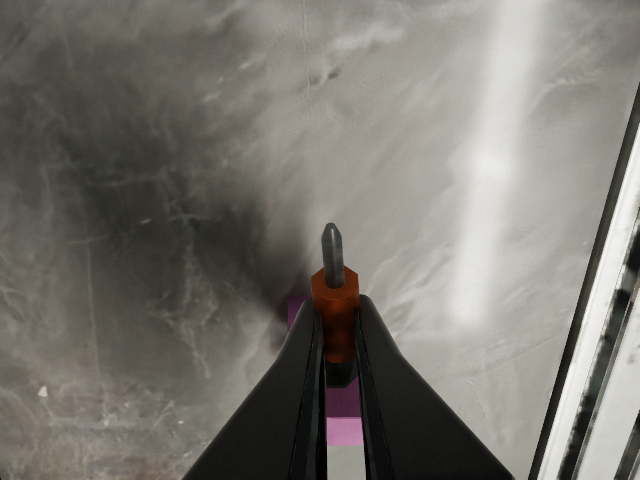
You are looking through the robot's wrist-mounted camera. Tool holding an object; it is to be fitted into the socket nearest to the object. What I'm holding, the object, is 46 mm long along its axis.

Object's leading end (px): (339, 345)
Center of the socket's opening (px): (334, 363)
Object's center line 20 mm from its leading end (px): (336, 298)
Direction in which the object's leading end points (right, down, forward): [0.07, 0.72, 0.69]
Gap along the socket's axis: 20.2 mm
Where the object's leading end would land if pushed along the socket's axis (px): (334, 371)
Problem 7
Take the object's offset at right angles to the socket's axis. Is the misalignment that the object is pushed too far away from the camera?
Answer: No
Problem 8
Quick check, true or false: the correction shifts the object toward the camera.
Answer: False
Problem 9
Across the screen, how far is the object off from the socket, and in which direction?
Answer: 0.6 mm to the right
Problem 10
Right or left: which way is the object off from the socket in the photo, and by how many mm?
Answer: Right, 0.6 mm
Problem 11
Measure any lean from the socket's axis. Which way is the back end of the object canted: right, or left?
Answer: It's canted left.
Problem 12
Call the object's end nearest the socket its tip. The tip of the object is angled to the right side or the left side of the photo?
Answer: It is angled to the right side.
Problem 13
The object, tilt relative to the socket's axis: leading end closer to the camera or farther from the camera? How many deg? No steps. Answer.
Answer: 13.3 deg closer
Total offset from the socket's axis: 2.5 mm
